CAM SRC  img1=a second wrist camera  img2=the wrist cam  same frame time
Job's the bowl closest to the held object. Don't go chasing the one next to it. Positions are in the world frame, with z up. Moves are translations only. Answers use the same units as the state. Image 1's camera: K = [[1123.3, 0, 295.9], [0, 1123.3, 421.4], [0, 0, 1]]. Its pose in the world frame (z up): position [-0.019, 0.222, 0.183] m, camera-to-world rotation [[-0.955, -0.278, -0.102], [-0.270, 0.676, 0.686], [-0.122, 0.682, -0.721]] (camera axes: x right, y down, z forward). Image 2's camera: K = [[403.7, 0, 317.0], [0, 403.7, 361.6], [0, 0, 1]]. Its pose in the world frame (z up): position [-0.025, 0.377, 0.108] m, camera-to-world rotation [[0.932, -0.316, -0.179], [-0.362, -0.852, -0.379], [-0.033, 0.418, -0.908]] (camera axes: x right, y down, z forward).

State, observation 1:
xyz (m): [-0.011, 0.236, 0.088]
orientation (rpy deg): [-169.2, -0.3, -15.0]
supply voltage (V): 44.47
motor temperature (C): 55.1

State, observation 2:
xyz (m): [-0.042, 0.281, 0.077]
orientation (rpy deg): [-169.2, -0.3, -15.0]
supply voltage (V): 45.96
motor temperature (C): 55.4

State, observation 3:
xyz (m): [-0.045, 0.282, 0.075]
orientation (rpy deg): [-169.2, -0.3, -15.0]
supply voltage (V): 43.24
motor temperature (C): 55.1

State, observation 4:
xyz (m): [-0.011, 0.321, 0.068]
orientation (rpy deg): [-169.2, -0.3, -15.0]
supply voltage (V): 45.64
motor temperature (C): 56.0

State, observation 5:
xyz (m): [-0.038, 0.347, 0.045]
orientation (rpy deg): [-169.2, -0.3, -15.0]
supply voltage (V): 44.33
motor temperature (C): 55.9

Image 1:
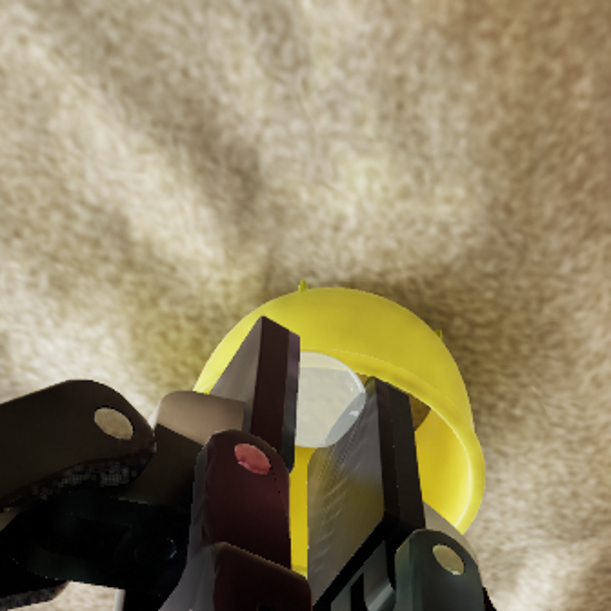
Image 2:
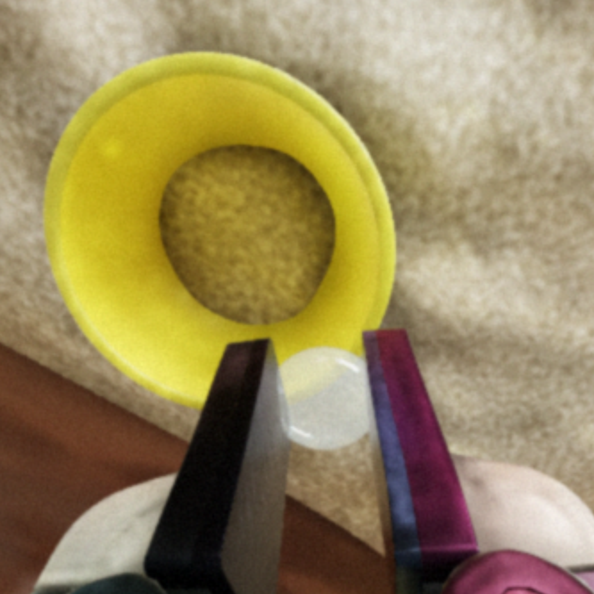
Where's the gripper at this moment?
[-0.038, 0.347, 0.045]

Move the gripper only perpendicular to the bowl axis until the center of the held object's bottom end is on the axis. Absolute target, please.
[-0.047, 0.373, 0.045]

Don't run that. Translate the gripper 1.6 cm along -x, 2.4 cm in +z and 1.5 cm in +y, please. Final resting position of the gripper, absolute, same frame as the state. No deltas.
[-0.054, 0.362, 0.069]
